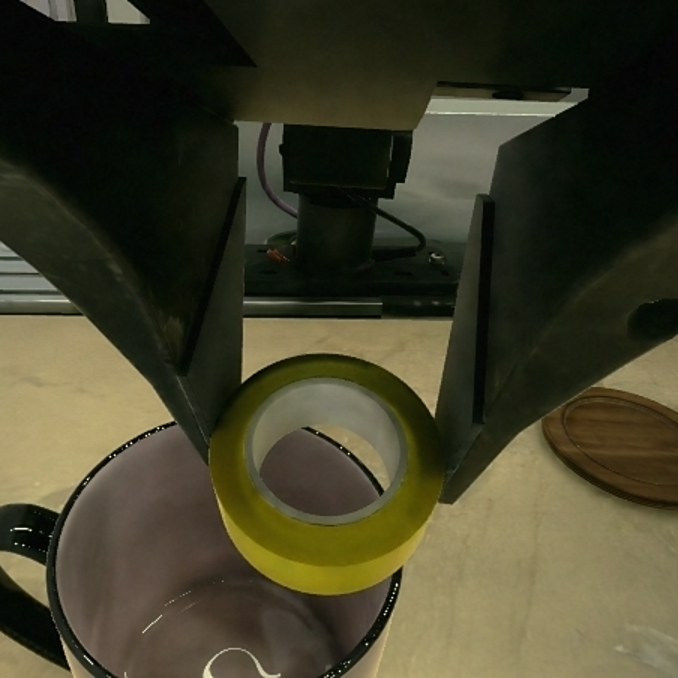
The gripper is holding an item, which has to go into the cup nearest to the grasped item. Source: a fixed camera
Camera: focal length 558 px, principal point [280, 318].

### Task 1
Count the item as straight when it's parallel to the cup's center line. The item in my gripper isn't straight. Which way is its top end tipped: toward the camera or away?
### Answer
Toward the camera.

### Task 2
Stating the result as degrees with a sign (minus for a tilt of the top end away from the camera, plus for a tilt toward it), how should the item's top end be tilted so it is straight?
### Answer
-18°

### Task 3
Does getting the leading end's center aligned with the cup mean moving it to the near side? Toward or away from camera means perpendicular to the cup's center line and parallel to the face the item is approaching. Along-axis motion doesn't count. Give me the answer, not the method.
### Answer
no

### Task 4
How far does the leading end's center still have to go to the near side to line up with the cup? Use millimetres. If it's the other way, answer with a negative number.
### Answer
-8

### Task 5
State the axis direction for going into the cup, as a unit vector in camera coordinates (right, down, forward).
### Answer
[-0.03, 0.86, 0.51]

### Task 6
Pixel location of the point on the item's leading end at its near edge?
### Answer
[328, 595]

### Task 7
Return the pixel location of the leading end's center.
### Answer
[323, 482]

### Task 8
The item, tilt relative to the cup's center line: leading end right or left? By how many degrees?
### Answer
3° right

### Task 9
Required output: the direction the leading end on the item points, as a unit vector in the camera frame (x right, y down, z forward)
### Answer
[0.03, 0.66, 0.75]

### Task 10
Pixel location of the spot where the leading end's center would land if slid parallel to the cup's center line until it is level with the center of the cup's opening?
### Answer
[316, 557]

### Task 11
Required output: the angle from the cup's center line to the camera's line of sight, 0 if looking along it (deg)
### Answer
39

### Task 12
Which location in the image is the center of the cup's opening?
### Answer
[229, 527]

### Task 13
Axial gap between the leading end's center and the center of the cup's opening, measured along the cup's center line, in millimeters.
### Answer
26 mm
